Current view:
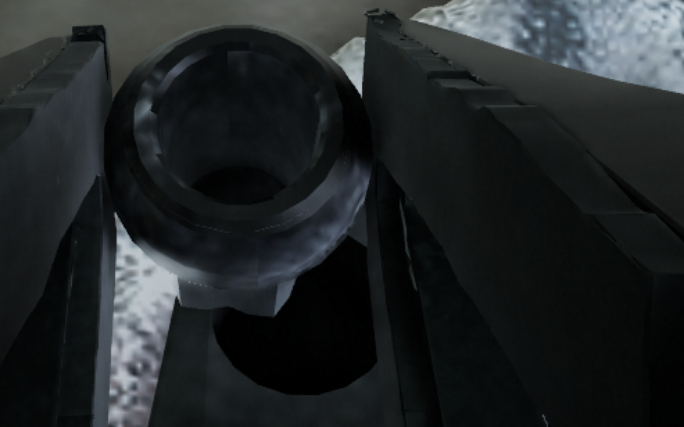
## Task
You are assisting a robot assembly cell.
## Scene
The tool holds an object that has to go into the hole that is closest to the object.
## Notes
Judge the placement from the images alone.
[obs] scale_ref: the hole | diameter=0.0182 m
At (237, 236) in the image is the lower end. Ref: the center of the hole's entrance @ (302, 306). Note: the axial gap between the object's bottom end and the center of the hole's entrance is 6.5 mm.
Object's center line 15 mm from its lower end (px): (238, 182)
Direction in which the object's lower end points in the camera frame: [-0.05, 0.42, 0.91]
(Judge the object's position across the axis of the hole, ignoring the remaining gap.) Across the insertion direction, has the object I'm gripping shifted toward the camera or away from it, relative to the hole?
It has shifted away from the camera.
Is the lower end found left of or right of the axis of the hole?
Left
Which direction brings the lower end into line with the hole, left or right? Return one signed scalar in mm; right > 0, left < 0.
6.7
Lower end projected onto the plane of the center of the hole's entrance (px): (237, 267)
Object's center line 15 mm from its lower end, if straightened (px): (237, 155)
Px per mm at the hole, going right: 10.1
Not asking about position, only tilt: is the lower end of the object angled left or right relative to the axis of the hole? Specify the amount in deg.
1° left
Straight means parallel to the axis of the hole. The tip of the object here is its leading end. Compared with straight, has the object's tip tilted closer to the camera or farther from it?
Farther from the camera.
